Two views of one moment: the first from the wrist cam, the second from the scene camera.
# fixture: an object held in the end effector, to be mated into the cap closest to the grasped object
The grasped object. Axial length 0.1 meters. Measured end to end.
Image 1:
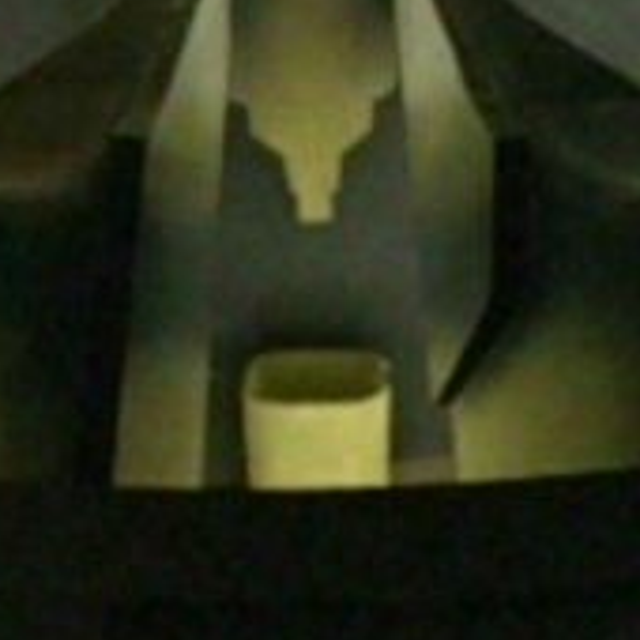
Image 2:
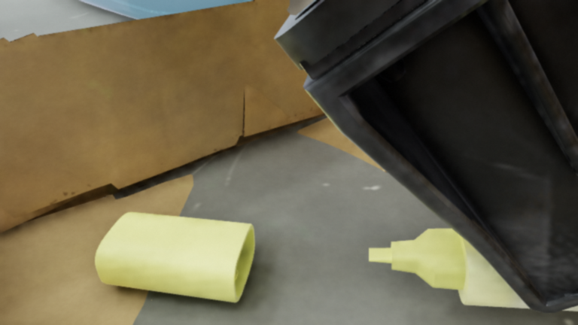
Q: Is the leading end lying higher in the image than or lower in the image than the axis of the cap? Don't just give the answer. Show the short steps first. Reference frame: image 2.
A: Leading end at (368, 254), cap at (245, 261)
Gap along the axis ≈ 35.2 mm
Pushed straight in, it lands at (242, 240)
Its miss has a component of 20.8 px toward the top of the picture
Scale that way ≈ 3.54 px/mm
Offset = 20.8 / 3.54 = 5.9 mm
Final answer: higher
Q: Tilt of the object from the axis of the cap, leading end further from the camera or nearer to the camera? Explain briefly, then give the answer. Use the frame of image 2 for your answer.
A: Leading end at (368, 254)
20 mm back along its center line: (446, 257)
If it were straight, that would be at (445, 263)
The difference has a component of 1.1 px nearer to the camera
At about 0.89 px/mm, that's 1.1 / 0.89 = 1.2 mm
Its tail end leans asin(1.2 / 20) = 3° that way, so its leading end points further from the camera
Final answer: further
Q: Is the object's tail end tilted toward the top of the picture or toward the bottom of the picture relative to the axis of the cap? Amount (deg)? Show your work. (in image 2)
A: Leading end at (368, 254)
20 mm back along its center line: (446, 257)
If it were straight, that would be at (445, 263)
The difference has a component of 5.7 px toward the top of the picture
At about 3.88 px/mm, that's 5.7 / 3.88 = 1.5 mm
Its tail end leans asin(1.5 / 20) = 4° that way, so its leading end points toward the bottom of the picture
Final answer: up, 4 degrees
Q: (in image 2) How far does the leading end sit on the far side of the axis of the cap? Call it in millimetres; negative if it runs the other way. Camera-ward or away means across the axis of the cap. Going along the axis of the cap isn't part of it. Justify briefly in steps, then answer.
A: Image 2: leading end at (368, 254), cap at (245, 261)
Image 1: leading end at (315, 218), cap at (316, 376)
Let g be the gap along the axis, d the offset away from image 2's camera, and s the offset downward in image 2
s ≈ -5.9 mm
In image 2 it looks 32.8 mm out along the axis: 0.98 g + 0.22 d + 0.01 s = 32.8
In image 1 it looks 0.5 mm across the axis (right is positive): -0.69 d + 0.72 s = 0.5
Solving: g = 35.1 mm, d = -6.9 mm
Final answer: -6.9
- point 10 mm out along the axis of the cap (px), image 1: (314, 326)
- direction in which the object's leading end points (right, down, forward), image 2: [-0.98, 0.00, 0.19]
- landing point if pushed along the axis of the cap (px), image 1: (320, 409)
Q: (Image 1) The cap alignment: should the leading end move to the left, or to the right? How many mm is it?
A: left, 0.5 mm
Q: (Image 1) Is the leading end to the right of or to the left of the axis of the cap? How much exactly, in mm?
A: right, 0.5 mm
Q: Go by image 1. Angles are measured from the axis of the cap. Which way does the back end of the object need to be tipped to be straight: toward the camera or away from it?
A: The back end needs to be tipped away from the camera.
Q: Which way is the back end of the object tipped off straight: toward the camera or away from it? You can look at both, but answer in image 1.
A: The back end is tipped toward the camera.
